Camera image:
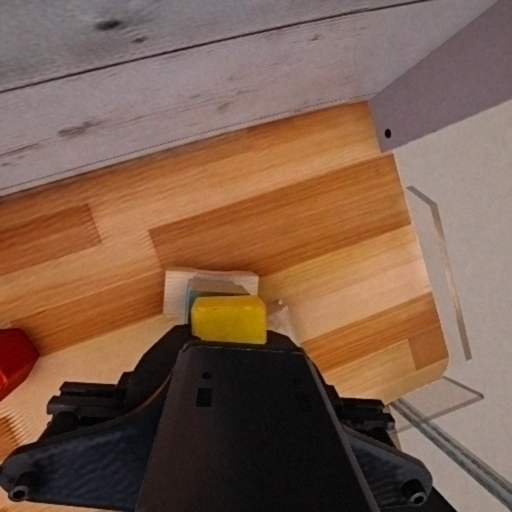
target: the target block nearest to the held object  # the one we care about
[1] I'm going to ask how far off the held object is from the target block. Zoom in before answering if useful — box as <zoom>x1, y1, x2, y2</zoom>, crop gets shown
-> <zoom>160, 240, 310, 390</zoom>
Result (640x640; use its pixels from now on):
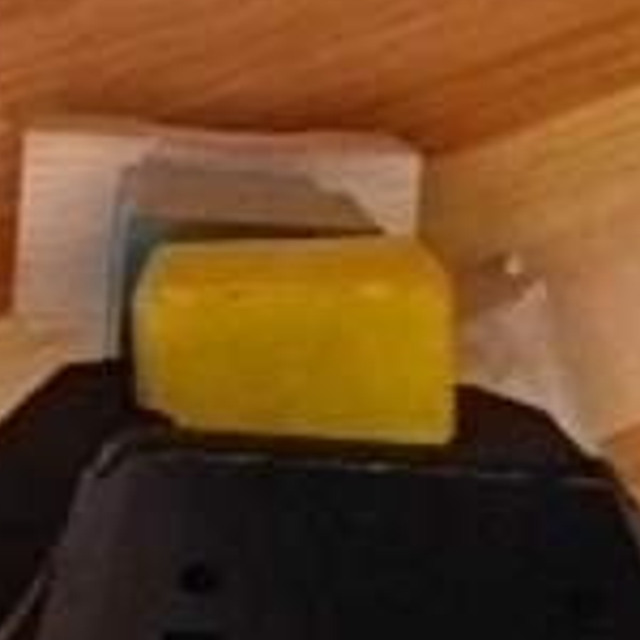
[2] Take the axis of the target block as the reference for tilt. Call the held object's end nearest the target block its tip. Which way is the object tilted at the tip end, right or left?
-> Right
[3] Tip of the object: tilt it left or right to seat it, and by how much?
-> Left by 3°
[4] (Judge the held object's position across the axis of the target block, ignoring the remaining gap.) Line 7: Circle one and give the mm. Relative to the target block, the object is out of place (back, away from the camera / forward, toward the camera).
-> Back, away from the camera, 1.9 mm
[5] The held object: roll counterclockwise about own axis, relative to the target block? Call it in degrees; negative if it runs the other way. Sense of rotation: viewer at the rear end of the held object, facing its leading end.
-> 6
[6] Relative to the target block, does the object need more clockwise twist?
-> Yes.
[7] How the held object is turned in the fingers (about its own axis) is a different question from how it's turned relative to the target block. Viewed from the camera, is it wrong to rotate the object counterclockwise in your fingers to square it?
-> Yes
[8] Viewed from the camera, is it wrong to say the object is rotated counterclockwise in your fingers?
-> No
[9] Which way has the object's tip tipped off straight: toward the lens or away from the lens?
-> Away from the lens, by 3°.
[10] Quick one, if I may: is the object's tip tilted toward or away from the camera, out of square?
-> Away
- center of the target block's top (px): [252, 353]
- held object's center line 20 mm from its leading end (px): [295, 421]
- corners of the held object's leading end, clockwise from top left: [155, 242], [415, 233], [419, 495], [161, 509]
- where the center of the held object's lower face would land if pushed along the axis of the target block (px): [285, 359]
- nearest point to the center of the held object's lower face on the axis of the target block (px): [255, 364]
